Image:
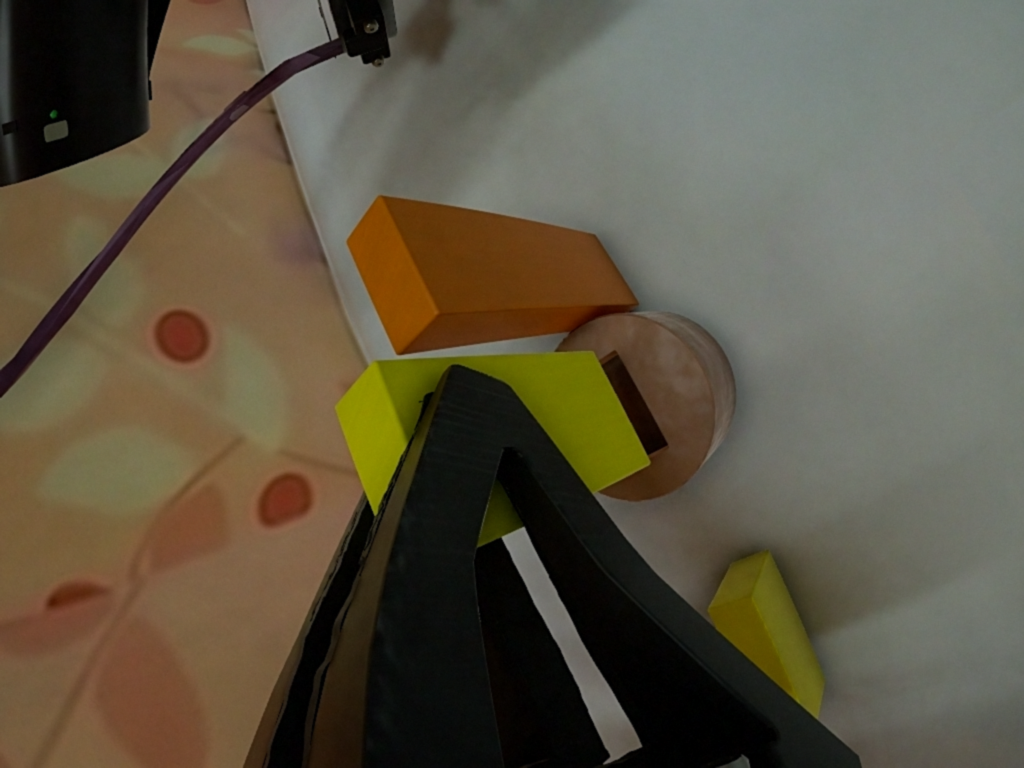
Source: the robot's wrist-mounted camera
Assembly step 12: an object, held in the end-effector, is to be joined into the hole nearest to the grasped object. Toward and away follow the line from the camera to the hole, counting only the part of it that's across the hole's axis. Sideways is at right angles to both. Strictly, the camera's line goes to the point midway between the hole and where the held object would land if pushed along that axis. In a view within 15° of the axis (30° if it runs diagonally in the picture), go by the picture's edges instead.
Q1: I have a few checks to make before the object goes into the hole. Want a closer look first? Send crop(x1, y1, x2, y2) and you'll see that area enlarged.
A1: crop(310, 230, 810, 730)
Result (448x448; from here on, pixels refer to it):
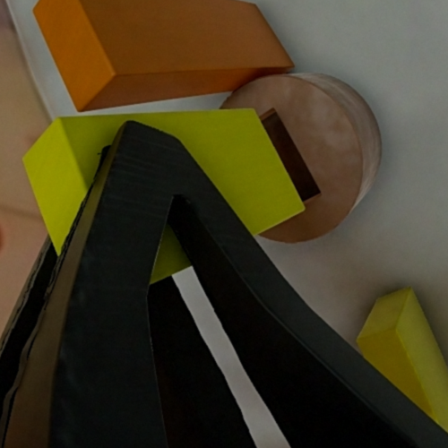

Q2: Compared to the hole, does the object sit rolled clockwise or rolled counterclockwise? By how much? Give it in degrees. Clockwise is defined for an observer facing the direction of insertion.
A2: 1 deg counterclockwise

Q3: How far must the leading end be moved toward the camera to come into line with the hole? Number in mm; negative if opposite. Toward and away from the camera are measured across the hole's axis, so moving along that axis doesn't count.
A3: -4.7

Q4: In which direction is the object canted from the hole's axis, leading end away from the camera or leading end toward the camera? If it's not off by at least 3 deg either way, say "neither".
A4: neither

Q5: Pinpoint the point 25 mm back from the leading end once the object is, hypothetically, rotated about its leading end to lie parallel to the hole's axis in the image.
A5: [205, 195]

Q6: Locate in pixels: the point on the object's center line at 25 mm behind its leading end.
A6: [200, 185]

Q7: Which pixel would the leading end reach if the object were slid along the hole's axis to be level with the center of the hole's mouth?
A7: [290, 155]

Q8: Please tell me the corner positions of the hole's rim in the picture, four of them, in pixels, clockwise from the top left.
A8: [236, 131], [273, 106], [322, 195], [281, 215]

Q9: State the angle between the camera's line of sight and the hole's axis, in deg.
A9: 27

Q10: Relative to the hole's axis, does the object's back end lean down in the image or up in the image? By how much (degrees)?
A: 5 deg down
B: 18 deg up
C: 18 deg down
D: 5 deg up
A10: D

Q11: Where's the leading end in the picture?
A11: [259, 170]

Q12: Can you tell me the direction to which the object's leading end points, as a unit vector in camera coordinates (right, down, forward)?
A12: [0.64, -0.07, 0.76]

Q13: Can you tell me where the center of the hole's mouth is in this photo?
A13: [278, 162]

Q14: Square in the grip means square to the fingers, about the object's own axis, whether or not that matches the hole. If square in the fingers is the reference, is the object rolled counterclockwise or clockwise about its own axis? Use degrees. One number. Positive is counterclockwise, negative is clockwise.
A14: -6

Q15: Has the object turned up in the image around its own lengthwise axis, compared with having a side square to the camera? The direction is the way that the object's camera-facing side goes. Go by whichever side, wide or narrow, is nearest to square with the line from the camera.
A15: yes

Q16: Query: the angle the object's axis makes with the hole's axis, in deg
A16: 5
